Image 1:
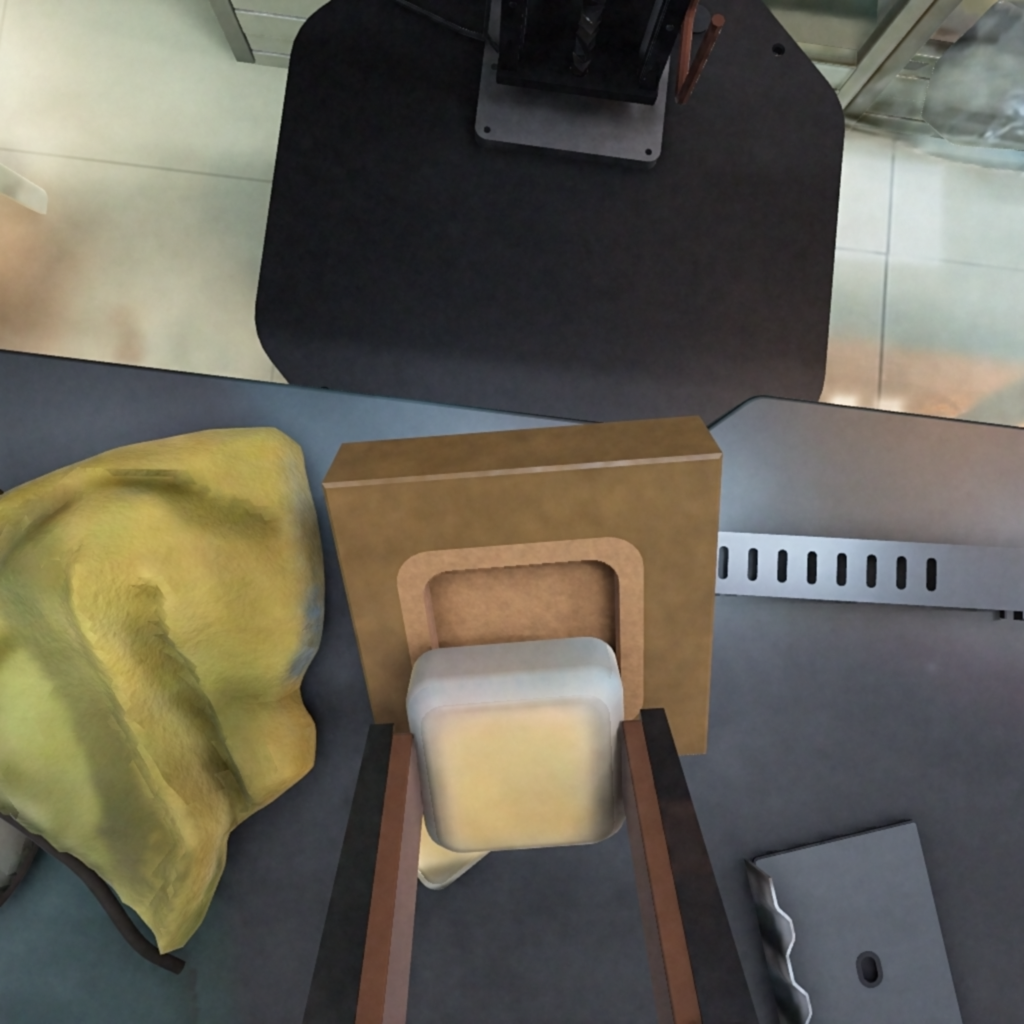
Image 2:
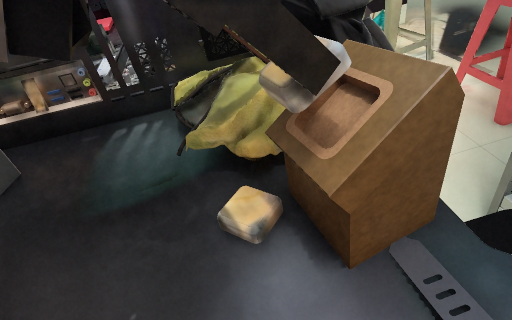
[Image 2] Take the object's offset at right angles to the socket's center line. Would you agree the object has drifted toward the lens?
No
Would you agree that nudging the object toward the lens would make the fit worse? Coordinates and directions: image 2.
No
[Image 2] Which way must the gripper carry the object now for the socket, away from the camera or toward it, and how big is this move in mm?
Toward the camera, 1.6 mm.
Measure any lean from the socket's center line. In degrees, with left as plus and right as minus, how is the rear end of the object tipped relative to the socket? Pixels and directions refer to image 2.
-7°
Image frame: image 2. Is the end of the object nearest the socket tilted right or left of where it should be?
left
